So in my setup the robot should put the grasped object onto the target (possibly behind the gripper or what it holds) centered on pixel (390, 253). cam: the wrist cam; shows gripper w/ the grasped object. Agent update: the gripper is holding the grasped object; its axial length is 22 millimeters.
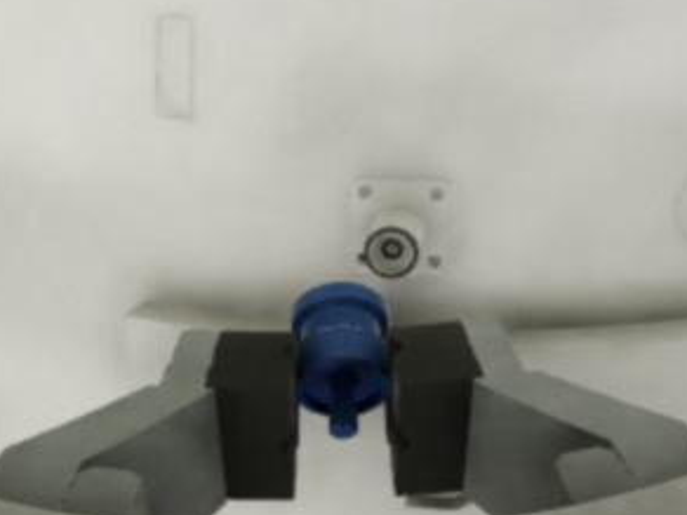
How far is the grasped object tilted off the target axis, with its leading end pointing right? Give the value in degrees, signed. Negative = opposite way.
-18

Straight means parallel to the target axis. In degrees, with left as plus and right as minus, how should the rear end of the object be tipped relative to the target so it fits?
+18°

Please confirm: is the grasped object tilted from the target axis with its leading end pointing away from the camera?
No

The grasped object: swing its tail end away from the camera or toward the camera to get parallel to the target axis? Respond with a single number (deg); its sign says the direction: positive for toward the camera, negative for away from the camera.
17
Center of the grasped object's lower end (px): (339, 314)
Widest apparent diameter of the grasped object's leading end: 98 px
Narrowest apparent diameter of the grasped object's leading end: 66 px
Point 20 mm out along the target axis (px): (374, 301)
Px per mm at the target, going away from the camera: 6.2

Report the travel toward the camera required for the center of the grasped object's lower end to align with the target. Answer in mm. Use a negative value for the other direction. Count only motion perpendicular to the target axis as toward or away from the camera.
10.5

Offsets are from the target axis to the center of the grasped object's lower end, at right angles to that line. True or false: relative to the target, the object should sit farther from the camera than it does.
False

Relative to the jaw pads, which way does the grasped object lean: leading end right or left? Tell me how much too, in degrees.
0°
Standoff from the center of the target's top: 4.6 mm
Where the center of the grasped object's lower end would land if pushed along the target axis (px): (345, 303)
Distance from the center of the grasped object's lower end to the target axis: 11.1 mm
